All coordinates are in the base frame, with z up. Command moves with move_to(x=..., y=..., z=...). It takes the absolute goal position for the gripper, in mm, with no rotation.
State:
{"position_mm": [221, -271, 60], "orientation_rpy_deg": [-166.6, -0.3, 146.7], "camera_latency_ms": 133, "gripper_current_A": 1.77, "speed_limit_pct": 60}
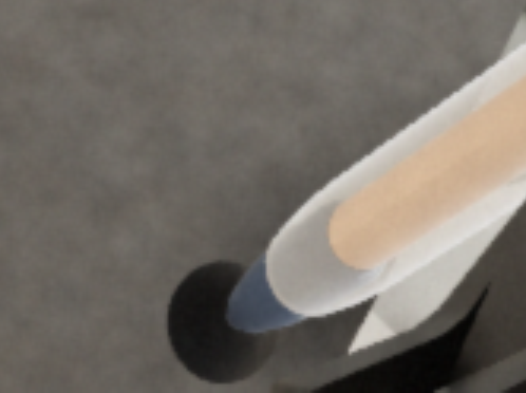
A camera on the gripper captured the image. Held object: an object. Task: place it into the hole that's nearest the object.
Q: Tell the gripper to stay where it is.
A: move_to(x=221, y=-271, z=60)
